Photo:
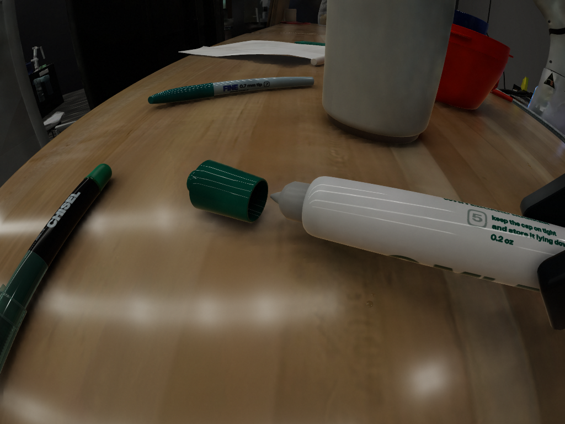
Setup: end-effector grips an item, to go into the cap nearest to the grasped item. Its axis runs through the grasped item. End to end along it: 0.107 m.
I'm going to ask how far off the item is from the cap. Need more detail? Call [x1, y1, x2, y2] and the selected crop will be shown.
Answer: [210, 70, 440, 300]
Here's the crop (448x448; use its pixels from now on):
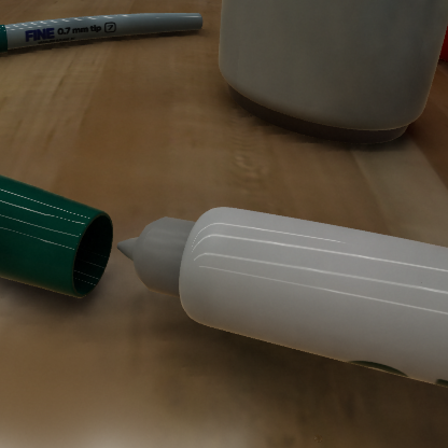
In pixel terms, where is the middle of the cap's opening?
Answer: (93, 255)
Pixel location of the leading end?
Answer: (118, 245)
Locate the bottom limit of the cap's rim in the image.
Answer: (81, 294)
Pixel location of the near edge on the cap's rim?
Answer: (77, 250)
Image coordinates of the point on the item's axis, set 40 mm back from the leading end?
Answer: (369, 299)
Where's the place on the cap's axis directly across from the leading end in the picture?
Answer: (115, 262)
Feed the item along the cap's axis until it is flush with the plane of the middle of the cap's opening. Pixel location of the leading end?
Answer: (96, 239)
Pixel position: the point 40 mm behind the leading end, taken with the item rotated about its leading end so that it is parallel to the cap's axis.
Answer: (361, 320)
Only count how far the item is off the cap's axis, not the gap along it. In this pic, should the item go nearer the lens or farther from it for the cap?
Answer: Farther
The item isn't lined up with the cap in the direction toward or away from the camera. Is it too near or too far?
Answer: Too near
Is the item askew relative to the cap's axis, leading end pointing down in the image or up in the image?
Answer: Down
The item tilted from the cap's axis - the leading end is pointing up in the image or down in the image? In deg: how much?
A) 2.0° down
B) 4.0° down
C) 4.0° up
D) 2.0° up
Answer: B
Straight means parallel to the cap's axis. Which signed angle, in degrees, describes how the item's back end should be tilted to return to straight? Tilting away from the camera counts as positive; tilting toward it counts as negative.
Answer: +12.3°
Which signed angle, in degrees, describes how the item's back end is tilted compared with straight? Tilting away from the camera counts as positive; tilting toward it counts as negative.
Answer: -12.3°
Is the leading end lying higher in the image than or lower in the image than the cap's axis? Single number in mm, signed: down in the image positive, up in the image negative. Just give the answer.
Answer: -2.7
